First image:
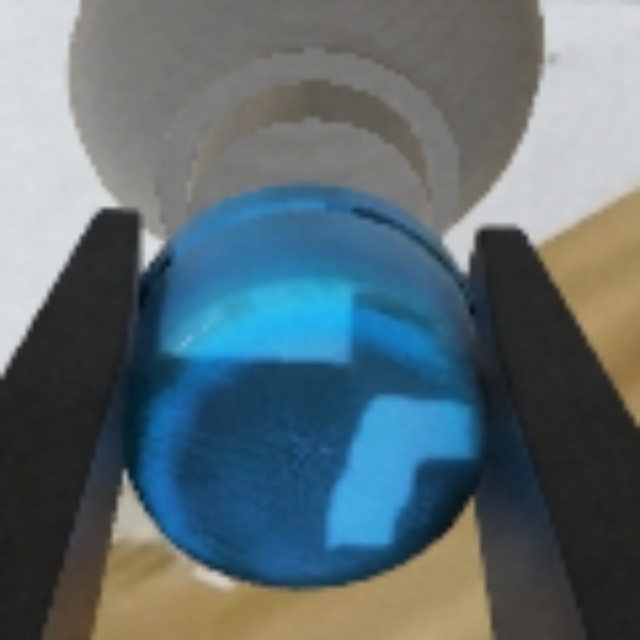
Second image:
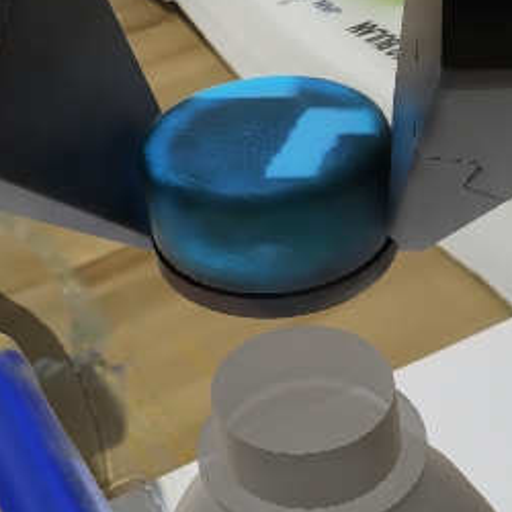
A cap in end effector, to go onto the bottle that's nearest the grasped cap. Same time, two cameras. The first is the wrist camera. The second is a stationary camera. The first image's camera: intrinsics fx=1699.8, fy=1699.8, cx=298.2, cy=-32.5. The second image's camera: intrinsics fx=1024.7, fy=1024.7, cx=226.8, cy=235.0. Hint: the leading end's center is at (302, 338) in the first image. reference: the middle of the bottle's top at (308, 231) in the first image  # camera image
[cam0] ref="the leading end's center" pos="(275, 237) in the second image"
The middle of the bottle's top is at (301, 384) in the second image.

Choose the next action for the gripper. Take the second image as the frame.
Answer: Shift the cap 1 mm right and 3 mm to the near side. Then push it straight on.
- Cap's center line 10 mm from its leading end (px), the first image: (307, 404)
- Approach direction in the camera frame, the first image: [-0.04, -0.35, 0.94]
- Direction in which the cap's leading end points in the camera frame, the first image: [-0.04, -0.36, 0.93]
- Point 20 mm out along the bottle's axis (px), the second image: (290, 274)
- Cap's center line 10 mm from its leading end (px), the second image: (268, 173)
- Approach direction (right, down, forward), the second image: [0.11, 0.80, 0.58]
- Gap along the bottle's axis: 24 mm
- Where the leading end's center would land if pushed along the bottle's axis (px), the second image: (290, 372)
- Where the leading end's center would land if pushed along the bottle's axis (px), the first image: (291, 211)

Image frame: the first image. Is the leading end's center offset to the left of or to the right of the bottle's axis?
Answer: Left

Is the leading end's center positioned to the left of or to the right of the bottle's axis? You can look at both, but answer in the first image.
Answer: Left
